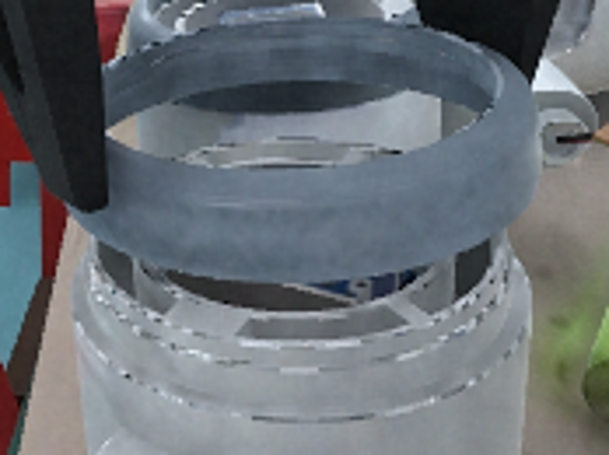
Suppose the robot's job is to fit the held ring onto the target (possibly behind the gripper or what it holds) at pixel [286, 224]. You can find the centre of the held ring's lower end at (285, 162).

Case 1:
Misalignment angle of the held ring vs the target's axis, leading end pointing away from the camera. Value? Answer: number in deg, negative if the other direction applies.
-1
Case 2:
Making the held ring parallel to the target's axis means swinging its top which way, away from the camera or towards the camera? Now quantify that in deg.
Towards, 1 degree
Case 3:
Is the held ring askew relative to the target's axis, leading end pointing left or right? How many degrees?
Right, 1 degree
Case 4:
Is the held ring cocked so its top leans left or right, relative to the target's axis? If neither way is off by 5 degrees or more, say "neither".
neither
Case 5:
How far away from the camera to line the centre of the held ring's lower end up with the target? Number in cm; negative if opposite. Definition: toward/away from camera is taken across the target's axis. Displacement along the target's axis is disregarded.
-0.71
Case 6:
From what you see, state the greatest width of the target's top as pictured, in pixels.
422 px
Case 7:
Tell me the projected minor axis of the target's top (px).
209 px
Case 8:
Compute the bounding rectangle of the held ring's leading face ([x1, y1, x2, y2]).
[61, 77, 539, 285]
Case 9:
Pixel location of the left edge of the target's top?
(87, 224)
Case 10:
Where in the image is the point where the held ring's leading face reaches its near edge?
(287, 285)
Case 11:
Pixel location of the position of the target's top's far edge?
(285, 135)
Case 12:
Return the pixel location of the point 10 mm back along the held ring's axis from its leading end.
(283, 92)
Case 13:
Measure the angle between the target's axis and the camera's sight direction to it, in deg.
59 degrees
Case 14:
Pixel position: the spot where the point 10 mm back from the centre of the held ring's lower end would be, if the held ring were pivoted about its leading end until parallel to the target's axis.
(284, 93)
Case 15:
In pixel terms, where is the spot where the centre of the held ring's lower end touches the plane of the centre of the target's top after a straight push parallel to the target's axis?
(286, 197)
